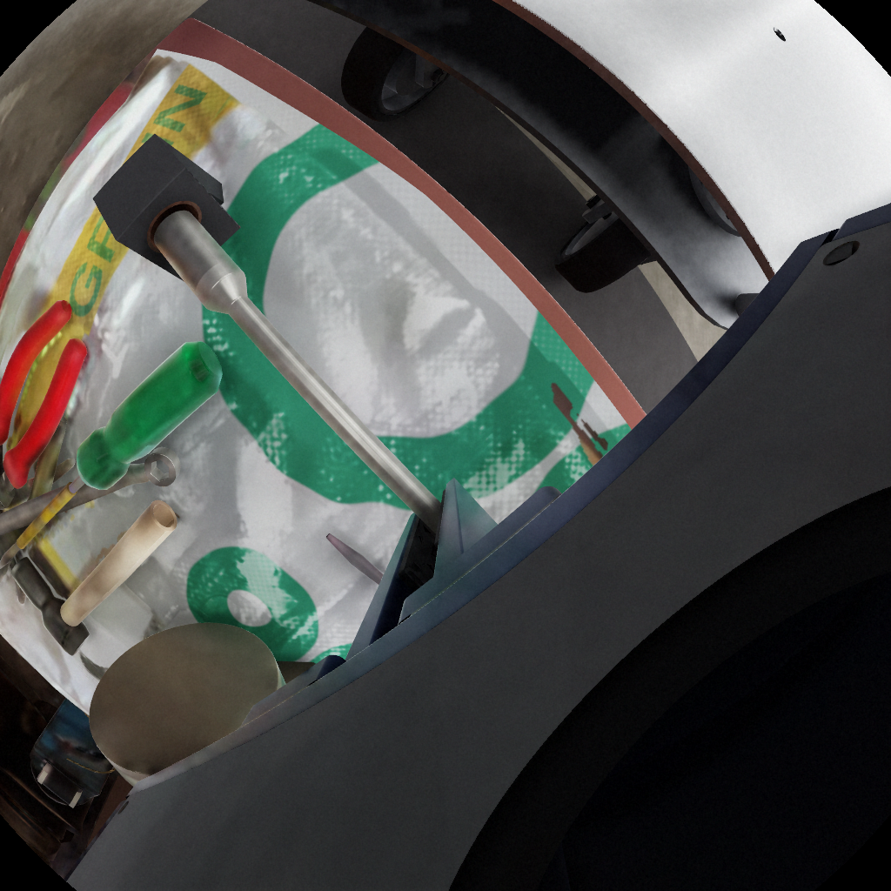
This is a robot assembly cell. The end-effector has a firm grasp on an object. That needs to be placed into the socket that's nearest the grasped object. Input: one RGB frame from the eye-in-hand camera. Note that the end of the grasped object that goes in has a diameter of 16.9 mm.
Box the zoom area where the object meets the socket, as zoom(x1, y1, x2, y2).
zoom(90, 190, 290, 390)
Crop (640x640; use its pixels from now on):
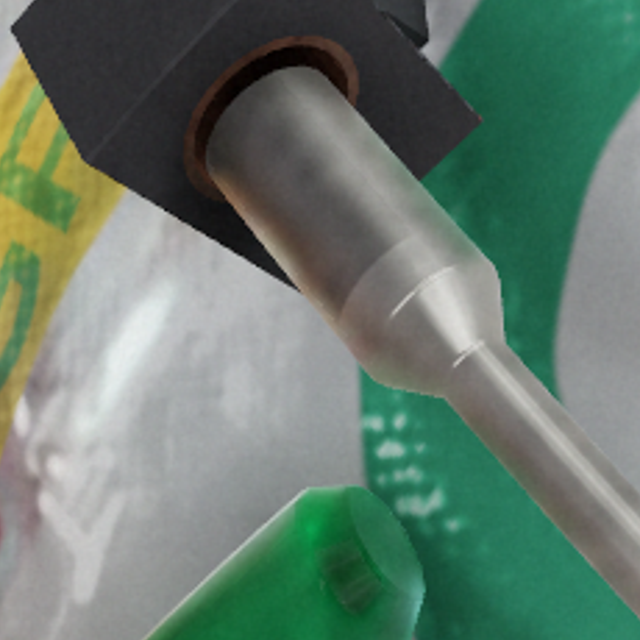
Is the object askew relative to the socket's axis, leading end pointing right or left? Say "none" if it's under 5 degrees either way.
none
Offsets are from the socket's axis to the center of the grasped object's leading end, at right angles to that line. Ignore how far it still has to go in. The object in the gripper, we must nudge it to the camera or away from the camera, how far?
Away from the camera, 2.7 mm.
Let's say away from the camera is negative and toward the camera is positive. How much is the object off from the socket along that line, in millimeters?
+2.7 mm
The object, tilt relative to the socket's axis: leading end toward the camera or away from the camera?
toward
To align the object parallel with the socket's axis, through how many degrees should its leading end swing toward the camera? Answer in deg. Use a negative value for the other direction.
-6
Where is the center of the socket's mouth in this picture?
(272, 121)
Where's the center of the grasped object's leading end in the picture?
(267, 126)
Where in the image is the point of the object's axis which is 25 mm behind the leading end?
(376, 257)
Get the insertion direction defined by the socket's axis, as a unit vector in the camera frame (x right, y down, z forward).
[-0.68, -0.73, -0.05]
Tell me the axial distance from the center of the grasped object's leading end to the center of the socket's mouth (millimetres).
2.9
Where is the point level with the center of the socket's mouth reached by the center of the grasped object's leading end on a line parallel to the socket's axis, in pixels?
(257, 113)
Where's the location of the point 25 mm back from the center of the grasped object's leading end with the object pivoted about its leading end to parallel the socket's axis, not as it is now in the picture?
(363, 250)
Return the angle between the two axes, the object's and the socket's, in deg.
6
